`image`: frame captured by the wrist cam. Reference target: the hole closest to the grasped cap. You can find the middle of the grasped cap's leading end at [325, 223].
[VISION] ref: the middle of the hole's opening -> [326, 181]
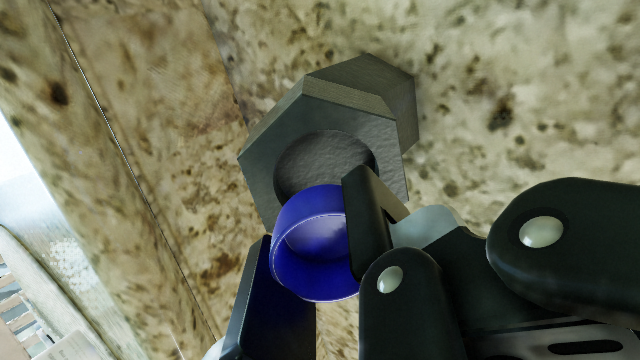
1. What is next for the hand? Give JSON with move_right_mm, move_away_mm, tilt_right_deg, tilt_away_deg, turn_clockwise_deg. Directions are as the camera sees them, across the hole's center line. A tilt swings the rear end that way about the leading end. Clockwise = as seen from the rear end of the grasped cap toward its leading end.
{"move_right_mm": 1.0, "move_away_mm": -3.6, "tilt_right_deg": -3, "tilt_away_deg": -4, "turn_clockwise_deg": 0}
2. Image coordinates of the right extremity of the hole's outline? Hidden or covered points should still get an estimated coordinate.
[380, 178]
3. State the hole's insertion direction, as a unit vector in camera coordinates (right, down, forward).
[-0.01, -0.46, 0.89]
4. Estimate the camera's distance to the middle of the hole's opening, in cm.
11.2 cm
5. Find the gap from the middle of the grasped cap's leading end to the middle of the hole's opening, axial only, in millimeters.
19 mm
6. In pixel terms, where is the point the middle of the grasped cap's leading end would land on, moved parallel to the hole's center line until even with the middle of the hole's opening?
[323, 191]
